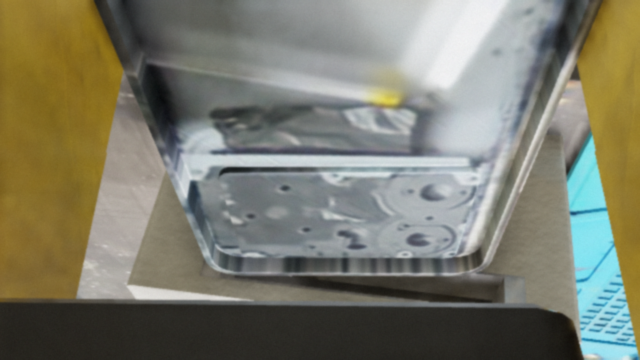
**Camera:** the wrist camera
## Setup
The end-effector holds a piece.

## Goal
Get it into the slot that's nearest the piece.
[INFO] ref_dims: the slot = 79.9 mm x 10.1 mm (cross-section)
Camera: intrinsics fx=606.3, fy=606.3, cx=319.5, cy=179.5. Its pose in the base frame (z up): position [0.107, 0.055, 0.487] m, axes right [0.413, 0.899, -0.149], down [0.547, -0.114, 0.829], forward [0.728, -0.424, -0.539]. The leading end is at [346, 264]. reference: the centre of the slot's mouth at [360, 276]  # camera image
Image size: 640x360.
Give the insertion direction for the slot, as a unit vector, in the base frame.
[0.92, -0.39, 0.00]
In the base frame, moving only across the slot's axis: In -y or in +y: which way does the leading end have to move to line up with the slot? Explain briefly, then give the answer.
Move right ≈ 4.2 mm, along [0.38, 0.92, -0.09]
Move away from the camera ≈ -2.8 mm, along [-0.04, -0.08, -1.00]
y: 4.2 × 0.92 + -2.8 × -0.08 = 4.1 mm
Answer: +y
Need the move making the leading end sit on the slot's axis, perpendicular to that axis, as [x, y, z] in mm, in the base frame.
[1.7, 4.1, 2.4]
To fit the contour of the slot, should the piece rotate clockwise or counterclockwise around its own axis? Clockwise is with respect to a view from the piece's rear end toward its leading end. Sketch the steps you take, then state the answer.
Across its leading end, its midline runs from [227, 264] to [467, 265]
Matched to the slot, that would run from [229, 251] to [467, 279]
So it's rolled about 7° counterclockwise
Answer: Clockwise
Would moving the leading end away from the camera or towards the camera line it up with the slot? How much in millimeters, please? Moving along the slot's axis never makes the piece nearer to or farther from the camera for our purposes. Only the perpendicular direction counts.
Towards, 2.8 mm
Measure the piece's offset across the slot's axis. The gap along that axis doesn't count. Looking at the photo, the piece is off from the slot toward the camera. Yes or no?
No
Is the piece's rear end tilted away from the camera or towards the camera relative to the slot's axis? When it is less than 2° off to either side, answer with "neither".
neither
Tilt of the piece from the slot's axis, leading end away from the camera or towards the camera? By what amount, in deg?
Towards, 1°
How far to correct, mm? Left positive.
-4.2 mm
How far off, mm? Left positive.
4.2 mm
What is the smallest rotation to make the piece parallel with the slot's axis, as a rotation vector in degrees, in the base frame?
[0, 1, 0]
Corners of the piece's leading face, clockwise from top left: [228, 253], [465, 254], [468, 276], [226, 275]
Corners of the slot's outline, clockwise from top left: [227, 244], [504, 276], [505, 310], [219, 276]
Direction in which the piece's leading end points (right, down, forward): [0.04, 0.56, 0.83]
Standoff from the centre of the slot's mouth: 1.2 mm
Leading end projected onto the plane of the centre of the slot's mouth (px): [346, 266]
